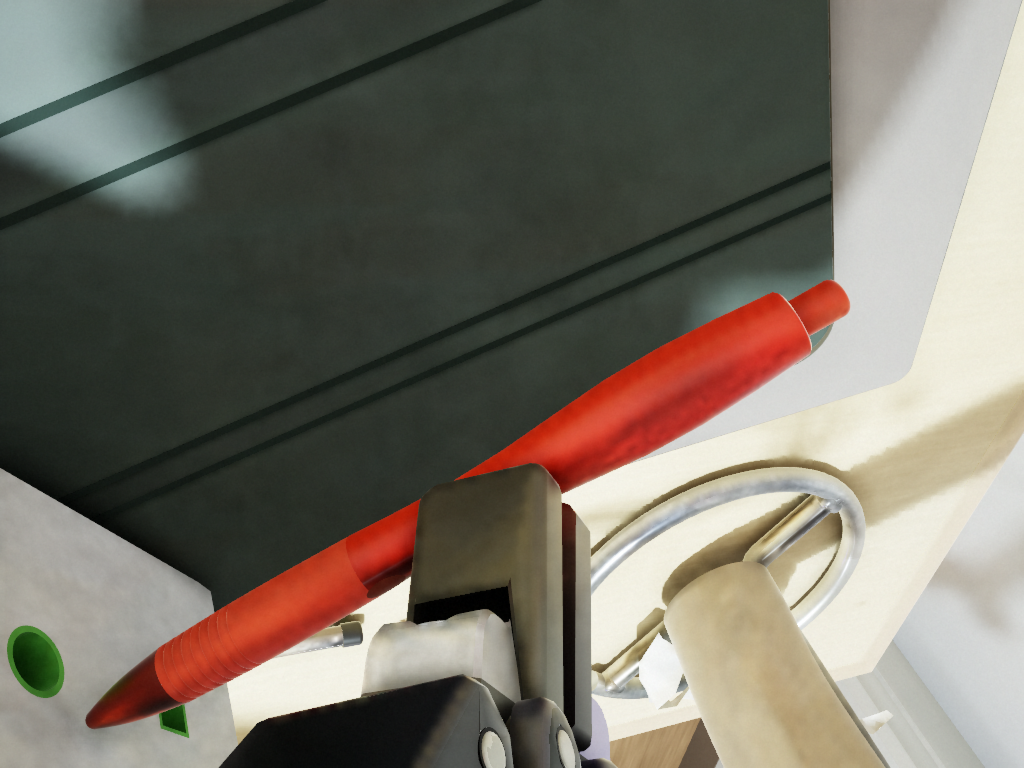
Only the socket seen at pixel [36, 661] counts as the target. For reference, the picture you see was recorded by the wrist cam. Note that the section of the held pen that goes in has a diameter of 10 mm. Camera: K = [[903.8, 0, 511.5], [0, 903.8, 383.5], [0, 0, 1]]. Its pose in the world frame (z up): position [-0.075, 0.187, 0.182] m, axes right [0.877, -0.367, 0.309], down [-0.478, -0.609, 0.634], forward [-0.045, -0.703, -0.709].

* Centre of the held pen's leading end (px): [90, 721]
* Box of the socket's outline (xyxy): [12, 632, 59, 691]
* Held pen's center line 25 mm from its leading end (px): [210, 653]
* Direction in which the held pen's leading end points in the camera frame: [-0.86, 0.50, 0.10]
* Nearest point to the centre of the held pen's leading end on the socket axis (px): [50, 653]
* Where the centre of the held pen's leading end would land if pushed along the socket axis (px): [76, 729]
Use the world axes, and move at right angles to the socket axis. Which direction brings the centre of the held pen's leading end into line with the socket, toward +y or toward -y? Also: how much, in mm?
10.1 mm +y
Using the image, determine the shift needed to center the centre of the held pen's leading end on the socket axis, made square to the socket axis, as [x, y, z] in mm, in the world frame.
[0.0, 10.1, -9.2]
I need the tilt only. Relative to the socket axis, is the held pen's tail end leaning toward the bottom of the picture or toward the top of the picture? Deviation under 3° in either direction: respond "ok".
ok
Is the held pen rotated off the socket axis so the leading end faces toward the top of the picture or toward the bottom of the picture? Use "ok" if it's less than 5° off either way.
ok
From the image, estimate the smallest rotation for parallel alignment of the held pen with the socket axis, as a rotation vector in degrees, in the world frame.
[0, 1, -4]
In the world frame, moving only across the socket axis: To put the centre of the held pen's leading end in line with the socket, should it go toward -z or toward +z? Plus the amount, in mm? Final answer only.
9.2 mm -z
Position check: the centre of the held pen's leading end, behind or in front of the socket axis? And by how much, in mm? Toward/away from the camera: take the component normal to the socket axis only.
1.4 mm behind
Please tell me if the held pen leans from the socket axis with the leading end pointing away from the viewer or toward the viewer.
Away
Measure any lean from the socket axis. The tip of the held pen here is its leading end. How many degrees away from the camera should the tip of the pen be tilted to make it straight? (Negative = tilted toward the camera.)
-3°
